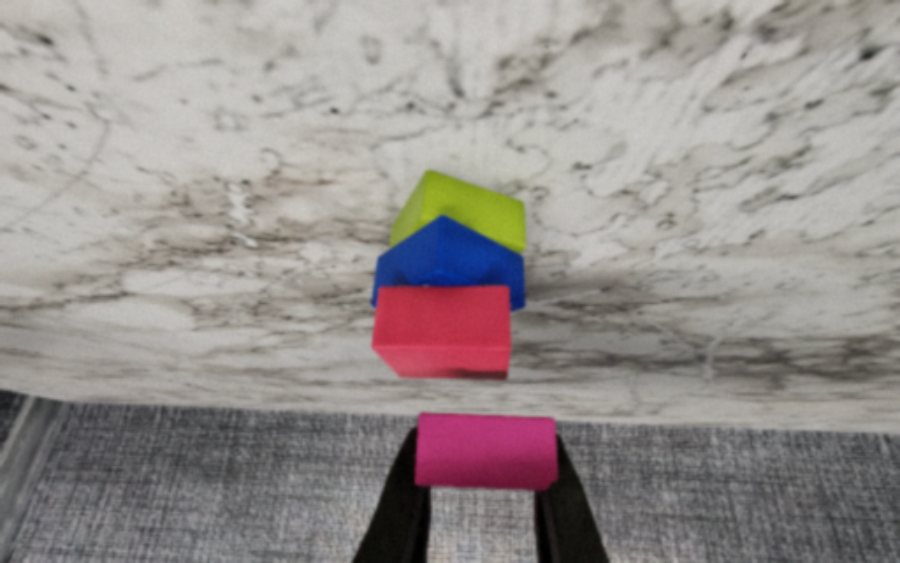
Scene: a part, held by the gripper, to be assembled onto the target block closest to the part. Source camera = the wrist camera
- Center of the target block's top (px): [446, 366]
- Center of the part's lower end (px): [482, 418]
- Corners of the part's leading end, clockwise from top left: [418, 411], [555, 417], [530, 423], [426, 419]
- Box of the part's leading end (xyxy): [418, 411, 555, 423]
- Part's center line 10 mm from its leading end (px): [481, 462]
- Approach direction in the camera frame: [0.04, -0.90, 0.43]
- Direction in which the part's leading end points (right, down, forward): [0.04, -0.93, 0.37]
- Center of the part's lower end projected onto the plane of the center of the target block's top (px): [482, 376]
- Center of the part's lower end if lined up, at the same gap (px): [444, 412]
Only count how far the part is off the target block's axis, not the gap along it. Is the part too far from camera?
Yes
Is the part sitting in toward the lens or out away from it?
out
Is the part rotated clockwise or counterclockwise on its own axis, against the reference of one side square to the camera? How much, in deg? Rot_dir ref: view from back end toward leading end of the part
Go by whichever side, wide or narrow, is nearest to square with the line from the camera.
4 deg clockwise
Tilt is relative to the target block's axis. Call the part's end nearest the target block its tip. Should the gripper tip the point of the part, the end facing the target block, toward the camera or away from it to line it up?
Away from it
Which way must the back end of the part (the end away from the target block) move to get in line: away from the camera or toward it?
Toward it
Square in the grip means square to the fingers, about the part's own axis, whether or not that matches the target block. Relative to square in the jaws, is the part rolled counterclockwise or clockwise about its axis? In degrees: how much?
6 deg clockwise
